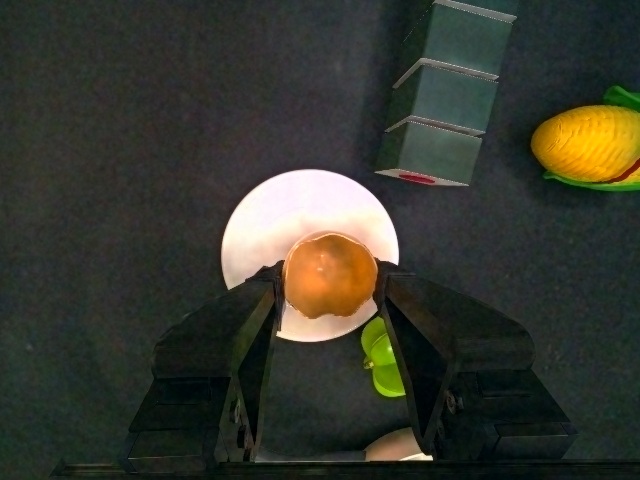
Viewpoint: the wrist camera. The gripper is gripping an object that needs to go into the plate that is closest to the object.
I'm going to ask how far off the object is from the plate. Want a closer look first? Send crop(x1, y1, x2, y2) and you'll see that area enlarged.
crop(120, 110, 420, 410)
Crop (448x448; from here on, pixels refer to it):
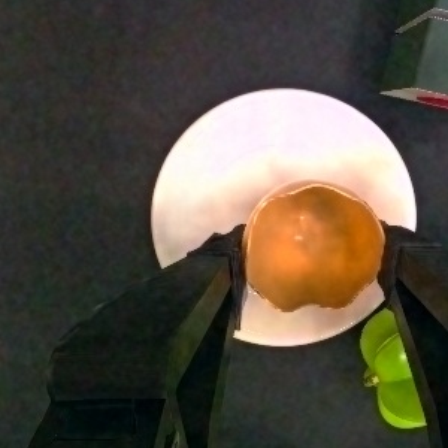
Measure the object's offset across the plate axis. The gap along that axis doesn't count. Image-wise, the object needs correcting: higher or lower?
Lower
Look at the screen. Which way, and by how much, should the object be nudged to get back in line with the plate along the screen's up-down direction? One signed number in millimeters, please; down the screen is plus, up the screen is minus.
+5.4 mm
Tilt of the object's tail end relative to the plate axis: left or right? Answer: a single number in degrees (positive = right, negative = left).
4
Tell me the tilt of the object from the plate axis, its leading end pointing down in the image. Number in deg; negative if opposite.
-11
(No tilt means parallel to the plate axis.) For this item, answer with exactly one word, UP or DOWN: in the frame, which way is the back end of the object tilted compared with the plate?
DOWN
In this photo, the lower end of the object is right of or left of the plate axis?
Right
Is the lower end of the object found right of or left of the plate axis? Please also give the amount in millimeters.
Right, 4.9 mm
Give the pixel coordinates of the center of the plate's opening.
(285, 225)
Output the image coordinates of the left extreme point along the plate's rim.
(163, 227)
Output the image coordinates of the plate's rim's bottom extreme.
(285, 334)
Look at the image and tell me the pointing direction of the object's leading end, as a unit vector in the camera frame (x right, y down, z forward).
[-0.16, -0.37, 0.92]
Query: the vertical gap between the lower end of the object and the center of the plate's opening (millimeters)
5.8 mm
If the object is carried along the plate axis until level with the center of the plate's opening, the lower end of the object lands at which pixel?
(298, 210)
